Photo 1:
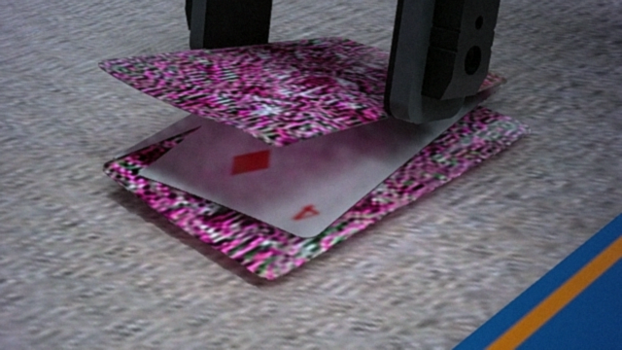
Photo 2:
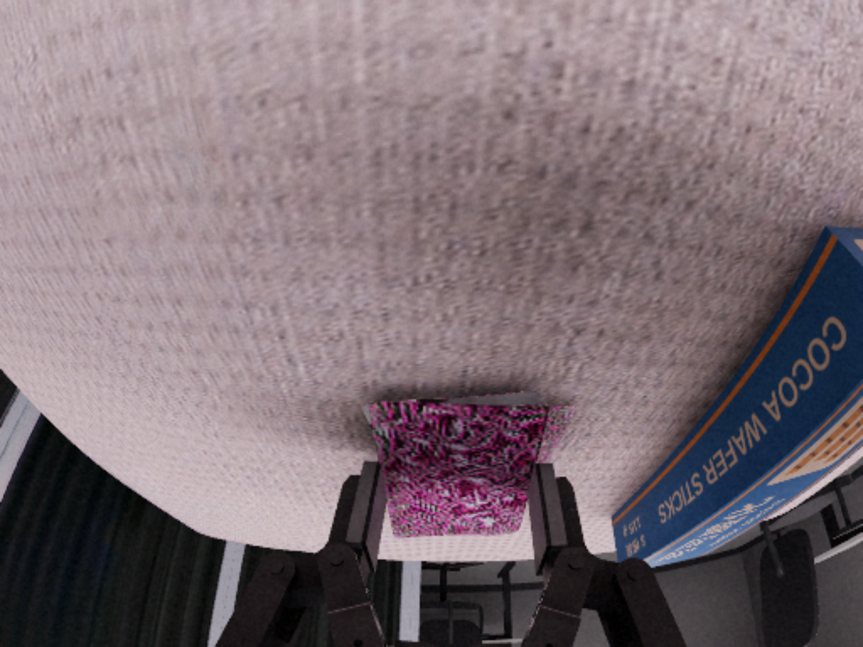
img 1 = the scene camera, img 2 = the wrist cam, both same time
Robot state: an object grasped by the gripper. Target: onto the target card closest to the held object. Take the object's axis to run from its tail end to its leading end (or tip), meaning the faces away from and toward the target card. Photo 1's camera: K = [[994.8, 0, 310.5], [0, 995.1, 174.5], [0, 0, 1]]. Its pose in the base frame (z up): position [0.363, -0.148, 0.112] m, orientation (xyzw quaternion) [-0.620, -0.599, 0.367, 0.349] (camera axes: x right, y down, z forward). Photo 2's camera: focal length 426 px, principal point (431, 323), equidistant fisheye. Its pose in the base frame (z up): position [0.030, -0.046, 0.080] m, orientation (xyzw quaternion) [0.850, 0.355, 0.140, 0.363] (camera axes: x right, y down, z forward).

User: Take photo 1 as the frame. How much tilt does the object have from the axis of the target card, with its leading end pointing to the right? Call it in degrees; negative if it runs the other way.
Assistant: -8
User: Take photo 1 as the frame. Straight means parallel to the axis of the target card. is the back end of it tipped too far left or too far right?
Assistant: right
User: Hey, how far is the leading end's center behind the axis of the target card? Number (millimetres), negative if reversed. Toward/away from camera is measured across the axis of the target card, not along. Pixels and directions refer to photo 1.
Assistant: 0.6
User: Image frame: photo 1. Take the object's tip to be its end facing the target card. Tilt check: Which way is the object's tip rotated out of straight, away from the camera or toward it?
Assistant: The tip is rotated 8° toward the camera.
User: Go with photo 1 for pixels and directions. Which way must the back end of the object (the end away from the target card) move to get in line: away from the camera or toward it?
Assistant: Toward it
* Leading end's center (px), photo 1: (315, 84)
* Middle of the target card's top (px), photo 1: (318, 118)
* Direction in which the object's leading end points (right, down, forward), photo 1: [-0.11, 0.93, 0.35]
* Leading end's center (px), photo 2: (458, 480)
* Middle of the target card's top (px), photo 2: (460, 460)
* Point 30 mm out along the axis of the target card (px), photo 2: (461, 533)
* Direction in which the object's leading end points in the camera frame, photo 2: [0.02, -0.56, 0.83]
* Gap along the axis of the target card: 8.8 mm
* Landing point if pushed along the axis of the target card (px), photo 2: (458, 460)
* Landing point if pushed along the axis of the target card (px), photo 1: (316, 117)
